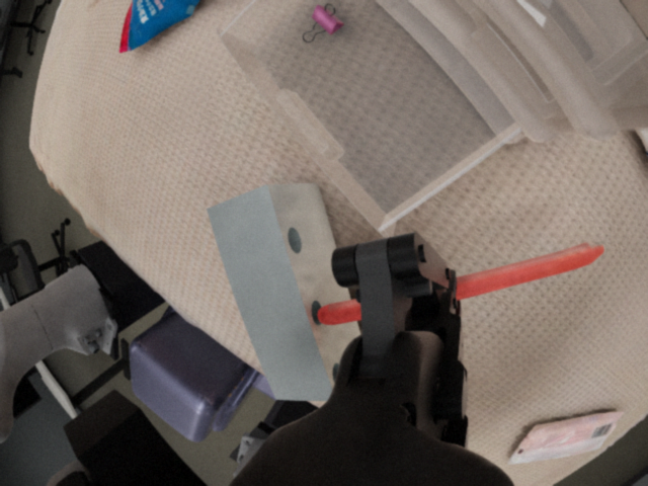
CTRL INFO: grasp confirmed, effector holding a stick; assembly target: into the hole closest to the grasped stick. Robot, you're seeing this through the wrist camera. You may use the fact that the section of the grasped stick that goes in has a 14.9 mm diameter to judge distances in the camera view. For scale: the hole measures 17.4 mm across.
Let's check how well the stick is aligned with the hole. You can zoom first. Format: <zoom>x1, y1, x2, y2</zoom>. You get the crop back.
<zoom>280, 290, 390, 400</zoom>
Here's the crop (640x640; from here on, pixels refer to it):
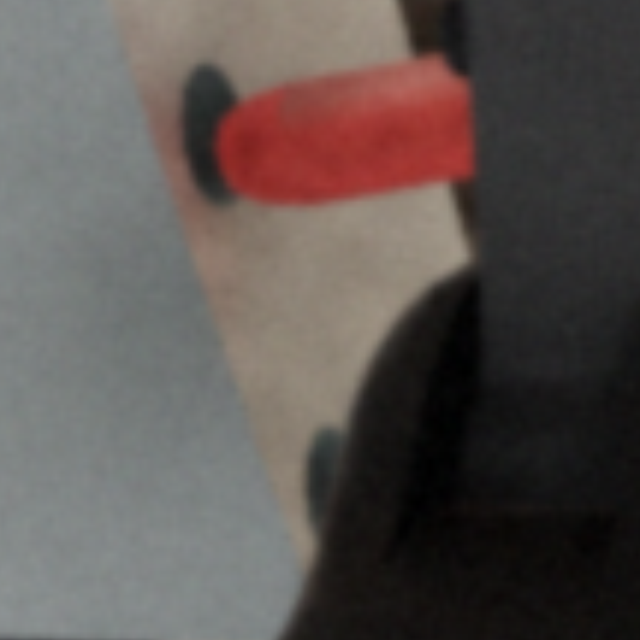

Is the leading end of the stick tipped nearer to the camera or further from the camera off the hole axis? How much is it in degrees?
nearer, 1°

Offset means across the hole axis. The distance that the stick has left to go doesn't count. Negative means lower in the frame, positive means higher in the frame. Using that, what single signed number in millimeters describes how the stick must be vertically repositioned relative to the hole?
+3 mm

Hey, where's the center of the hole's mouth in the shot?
(215, 135)

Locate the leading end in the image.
(233, 154)

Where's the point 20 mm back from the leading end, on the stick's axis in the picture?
(393, 129)

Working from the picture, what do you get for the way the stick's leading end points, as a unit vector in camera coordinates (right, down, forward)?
[-0.91, 0.23, 0.35]

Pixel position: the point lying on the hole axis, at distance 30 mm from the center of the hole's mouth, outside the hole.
(460, 99)

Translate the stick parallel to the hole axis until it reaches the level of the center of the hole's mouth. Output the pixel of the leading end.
(224, 155)
